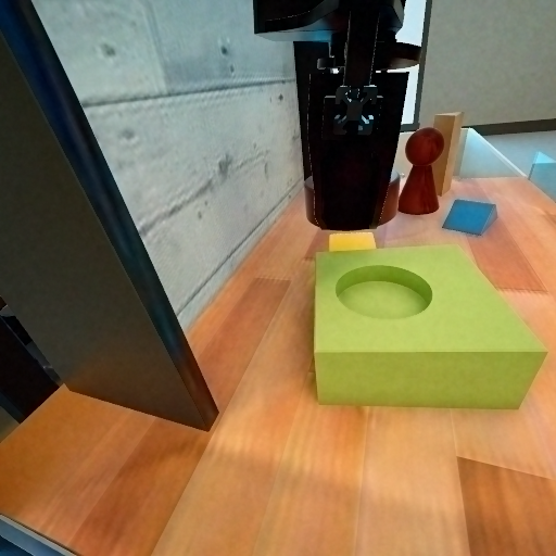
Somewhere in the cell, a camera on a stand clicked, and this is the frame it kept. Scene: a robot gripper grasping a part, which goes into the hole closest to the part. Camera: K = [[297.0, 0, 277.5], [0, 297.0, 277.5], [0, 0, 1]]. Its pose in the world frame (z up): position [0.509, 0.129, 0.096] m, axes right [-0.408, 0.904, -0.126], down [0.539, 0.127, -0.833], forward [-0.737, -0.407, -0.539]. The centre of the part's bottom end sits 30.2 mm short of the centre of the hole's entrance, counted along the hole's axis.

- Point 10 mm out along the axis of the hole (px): (383, 270)
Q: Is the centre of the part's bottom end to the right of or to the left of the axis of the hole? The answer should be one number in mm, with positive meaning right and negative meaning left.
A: -15.2
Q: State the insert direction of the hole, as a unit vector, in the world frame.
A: [0.00, 0.00, -1.00]
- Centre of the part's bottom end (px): (350, 213)
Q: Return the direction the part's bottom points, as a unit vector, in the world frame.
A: [0.00, 0.01, -1.00]
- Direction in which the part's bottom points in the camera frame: [0.14, 0.83, 0.54]
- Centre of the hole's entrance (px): (381, 288)
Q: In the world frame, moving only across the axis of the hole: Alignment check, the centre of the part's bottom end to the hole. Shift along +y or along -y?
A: +y
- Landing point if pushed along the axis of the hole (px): (350, 268)
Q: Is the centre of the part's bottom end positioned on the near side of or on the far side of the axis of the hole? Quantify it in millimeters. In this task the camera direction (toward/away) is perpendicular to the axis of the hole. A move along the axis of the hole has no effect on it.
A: Far side, 17.1 mm
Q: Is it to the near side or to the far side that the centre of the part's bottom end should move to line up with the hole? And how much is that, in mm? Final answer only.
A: Near side, 17.1 mm
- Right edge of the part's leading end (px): (397, 211)
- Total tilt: 1 deg
